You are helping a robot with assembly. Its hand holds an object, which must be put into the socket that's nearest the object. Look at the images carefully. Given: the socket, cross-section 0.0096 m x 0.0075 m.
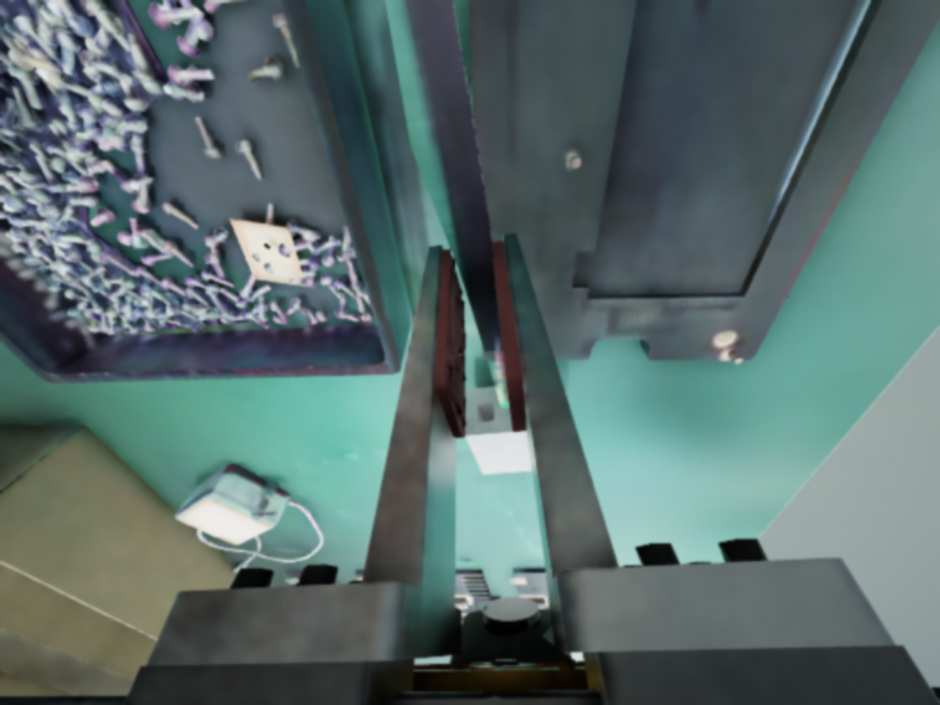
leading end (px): (504, 399)
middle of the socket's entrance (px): (485, 412)
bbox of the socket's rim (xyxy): [477, 401, 494, 422]
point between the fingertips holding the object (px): (478, 277)
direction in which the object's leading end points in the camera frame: [0.18, 0.60, 0.78]
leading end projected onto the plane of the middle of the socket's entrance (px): (508, 415)
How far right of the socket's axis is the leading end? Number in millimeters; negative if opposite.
+9
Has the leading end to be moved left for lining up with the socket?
yes
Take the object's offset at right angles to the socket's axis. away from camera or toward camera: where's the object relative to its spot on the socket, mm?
toward camera, 5 mm
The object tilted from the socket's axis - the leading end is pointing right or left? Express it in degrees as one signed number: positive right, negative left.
0
